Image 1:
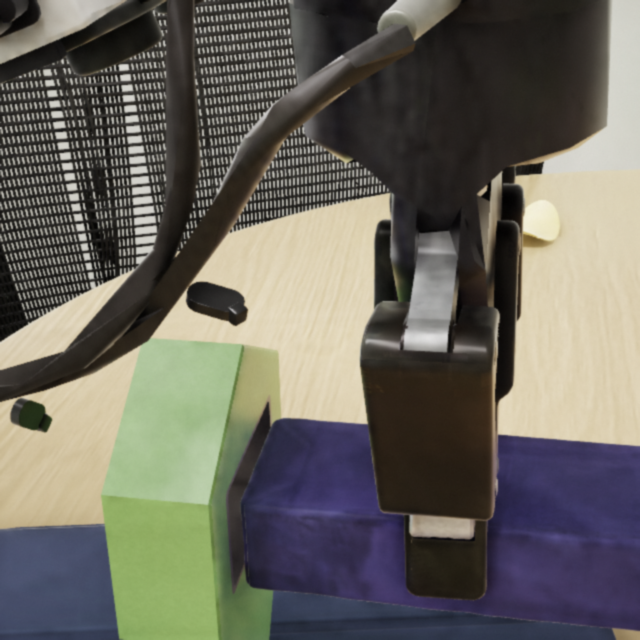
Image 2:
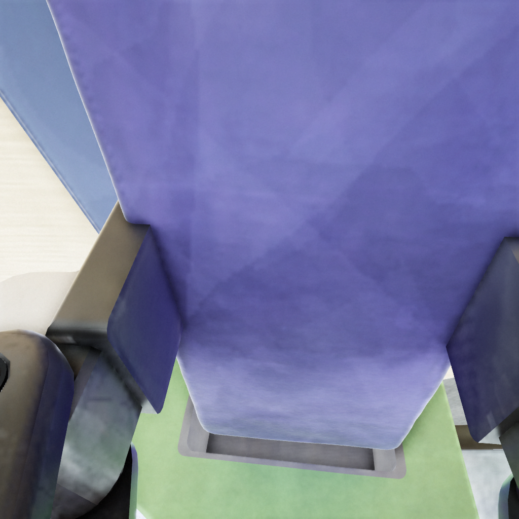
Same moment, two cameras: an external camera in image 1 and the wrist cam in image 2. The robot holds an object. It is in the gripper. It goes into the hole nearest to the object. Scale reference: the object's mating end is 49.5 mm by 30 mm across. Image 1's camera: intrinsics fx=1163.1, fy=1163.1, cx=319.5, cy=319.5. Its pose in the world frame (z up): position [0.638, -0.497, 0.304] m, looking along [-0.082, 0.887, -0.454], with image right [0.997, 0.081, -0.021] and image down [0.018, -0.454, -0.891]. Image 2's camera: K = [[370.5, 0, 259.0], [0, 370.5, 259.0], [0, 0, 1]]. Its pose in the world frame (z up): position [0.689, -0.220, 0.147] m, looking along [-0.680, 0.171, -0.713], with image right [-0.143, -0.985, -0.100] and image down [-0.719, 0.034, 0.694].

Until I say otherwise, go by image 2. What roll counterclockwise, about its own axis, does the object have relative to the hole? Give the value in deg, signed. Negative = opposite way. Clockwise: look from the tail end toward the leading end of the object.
0
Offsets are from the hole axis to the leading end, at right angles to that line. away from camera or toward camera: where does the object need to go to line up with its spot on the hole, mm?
toward camera, 1.5 mm
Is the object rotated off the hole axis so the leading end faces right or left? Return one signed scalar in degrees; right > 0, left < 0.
-1
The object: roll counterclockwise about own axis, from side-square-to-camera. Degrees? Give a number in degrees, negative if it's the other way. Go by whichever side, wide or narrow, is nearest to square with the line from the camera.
3
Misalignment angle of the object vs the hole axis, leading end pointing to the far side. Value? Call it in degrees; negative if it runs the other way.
0
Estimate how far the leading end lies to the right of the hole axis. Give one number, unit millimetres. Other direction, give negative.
2.3
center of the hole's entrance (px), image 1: (252, 489)
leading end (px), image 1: (257, 498)
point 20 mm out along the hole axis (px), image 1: (317, 494)
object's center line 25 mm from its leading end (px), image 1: (339, 505)
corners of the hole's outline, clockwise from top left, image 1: (269, 397), (273, 485), (234, 589), (227, 494)
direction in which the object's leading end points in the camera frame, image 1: [-0.98, -0.07, 0.18]
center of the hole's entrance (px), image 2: (290, 397)
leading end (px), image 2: (298, 389)
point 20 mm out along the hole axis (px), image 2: (291, 358)
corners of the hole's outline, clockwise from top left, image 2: (209, 340), (380, 351), (397, 472), (183, 451)
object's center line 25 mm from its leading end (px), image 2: (302, 337)
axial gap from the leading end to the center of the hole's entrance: 2.1 mm
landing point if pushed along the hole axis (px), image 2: (298, 392)
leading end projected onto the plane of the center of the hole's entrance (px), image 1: (250, 497)
